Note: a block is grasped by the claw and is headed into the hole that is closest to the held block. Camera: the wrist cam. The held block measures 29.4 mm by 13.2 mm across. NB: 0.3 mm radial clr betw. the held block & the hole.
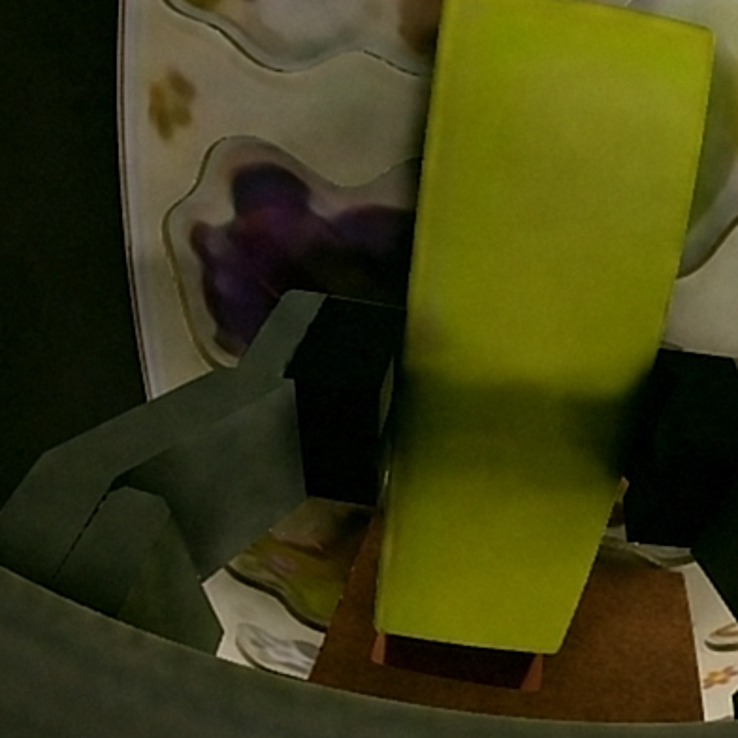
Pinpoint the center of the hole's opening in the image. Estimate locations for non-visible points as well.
(460, 647)

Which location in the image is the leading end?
(468, 618)

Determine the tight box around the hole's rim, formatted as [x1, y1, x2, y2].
[369, 602, 544, 692]

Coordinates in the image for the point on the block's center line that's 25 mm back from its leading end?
(495, 499)

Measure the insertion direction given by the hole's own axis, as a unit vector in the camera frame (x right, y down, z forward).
[-0.09, 0.90, 0.43]

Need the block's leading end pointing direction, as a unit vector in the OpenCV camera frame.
[-0.12, 0.94, 0.31]

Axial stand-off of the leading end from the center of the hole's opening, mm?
12.0 mm

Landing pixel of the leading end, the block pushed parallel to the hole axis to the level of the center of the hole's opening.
(459, 654)

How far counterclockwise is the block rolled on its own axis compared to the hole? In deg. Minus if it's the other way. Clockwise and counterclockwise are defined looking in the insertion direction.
4

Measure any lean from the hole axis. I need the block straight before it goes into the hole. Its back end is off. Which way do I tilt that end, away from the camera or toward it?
Toward the camera.

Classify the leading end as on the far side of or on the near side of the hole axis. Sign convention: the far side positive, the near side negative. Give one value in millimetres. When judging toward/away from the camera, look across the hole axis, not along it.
-1.6

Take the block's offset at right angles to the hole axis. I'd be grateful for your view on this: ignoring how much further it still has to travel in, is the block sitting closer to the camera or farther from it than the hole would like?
closer

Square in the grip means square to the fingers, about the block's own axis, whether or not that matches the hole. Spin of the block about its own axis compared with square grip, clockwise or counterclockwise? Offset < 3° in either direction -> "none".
none
